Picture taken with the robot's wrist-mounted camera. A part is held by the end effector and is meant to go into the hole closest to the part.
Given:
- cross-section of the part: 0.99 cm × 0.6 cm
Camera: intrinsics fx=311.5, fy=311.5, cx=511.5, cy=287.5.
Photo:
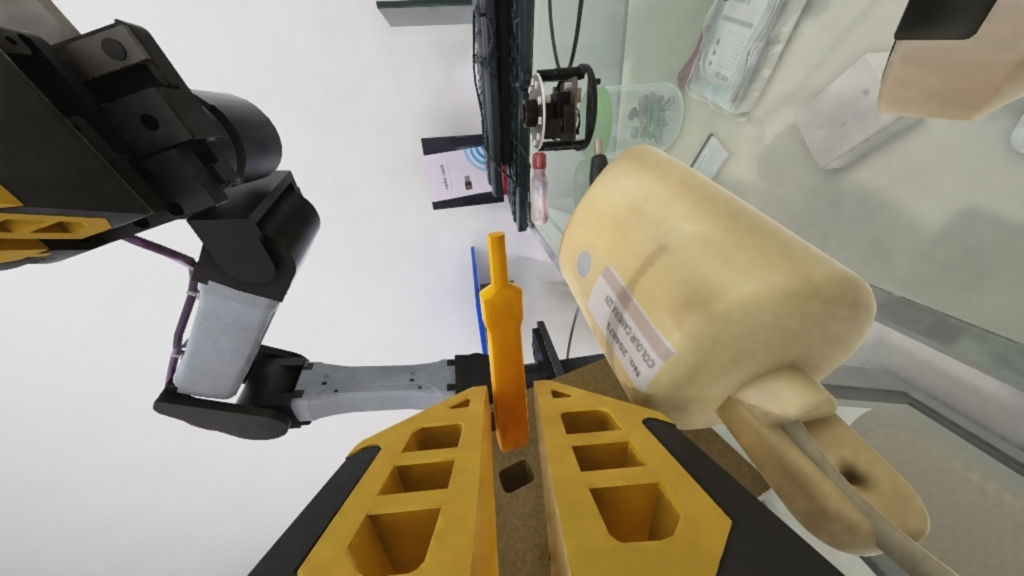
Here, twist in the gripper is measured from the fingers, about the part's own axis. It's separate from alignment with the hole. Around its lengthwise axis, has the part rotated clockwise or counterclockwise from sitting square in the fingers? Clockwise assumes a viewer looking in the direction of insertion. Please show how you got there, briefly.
Across its leading end, its midline runs from [499, 446] to [527, 437]
Square in the fingers, that would run from [498, 443] to [528, 440]
So it's rolled about 14° counterclockwise
Answer: counterclockwise

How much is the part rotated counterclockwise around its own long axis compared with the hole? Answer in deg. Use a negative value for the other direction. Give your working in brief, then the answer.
Across its leading end, its midline runs from [499, 446] to [527, 437]
Matched to the hole, that would run from [499, 447] to [526, 435]
So it's rolled about 7° clockwise
Answer: -7

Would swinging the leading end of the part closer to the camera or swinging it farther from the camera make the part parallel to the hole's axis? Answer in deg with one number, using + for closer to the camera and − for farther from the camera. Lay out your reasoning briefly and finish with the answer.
If it were straight, the part would be seen about 31° from end-on
It's seen about 34° from end-on
Its rear end leans 34 - 31 = 3° farther from the camera, so its leading end points closer to the camera
Answer: -3

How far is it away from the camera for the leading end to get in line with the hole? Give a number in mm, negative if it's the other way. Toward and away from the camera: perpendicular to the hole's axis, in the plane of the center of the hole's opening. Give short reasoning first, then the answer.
Leading end at [513, 441], hole at [516, 475]
Gap along the axis ≈ 34.5 mm
Pushed straight in, it lands at [517, 493]
Its miss has a component of 17.8 px closer to the camera
Scale that way ≈ 2.79 px/mm
Offset = 17.8 / 2.79 = 6.4 mm
Answer: 6.4
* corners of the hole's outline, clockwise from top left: [496, 472], [526, 457], [536, 479], [505, 495]
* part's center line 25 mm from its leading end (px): [508, 385]
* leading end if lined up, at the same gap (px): [511, 423]
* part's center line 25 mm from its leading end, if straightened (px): [508, 389]
